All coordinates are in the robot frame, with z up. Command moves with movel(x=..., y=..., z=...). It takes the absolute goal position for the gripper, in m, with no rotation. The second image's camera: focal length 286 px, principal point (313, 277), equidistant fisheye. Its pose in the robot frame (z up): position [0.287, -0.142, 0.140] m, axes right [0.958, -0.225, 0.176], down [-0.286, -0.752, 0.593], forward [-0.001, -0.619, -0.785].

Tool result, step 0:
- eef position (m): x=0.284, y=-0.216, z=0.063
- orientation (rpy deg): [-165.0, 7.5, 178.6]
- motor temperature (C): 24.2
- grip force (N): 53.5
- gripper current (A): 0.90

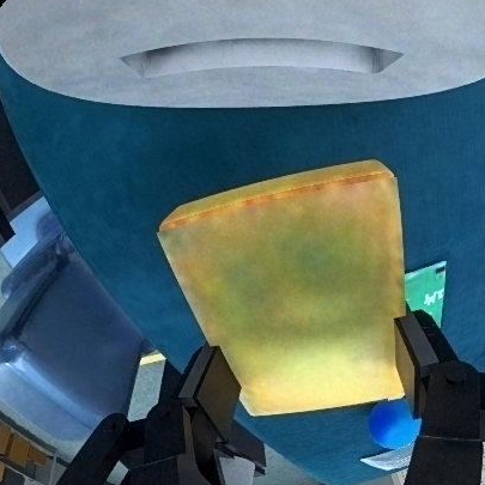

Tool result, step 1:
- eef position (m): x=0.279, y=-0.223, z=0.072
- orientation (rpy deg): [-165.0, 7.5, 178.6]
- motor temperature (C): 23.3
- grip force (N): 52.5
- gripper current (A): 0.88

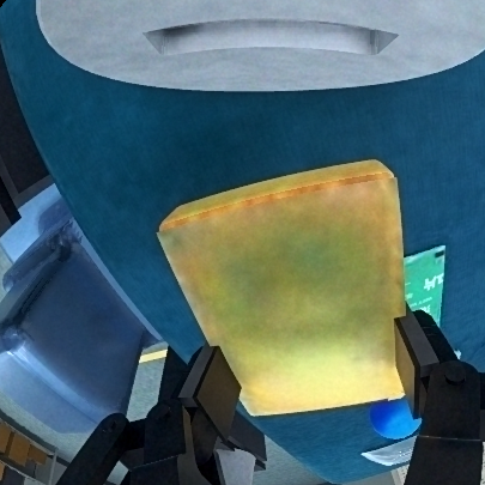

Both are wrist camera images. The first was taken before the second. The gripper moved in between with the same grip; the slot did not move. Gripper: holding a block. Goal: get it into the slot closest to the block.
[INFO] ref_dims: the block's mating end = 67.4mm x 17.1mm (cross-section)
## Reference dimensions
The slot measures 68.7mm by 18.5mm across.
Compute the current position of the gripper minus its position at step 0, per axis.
x=-0.005, y=-0.007, z=0.009

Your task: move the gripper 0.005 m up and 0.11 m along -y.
movel(x=0.279, y=-0.333, z=0.077)
